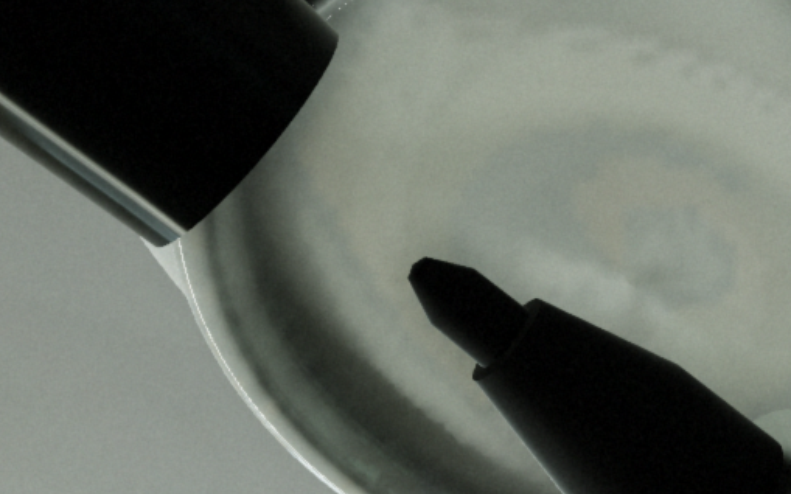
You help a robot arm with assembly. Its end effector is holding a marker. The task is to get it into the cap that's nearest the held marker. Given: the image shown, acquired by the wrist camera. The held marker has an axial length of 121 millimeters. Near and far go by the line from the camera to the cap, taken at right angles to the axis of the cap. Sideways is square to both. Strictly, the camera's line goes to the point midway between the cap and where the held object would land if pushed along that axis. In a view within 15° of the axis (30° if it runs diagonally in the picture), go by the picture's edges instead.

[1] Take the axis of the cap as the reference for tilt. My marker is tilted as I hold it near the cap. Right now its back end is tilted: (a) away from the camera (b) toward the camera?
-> b

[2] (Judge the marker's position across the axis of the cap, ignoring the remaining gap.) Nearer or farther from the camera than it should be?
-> nearer
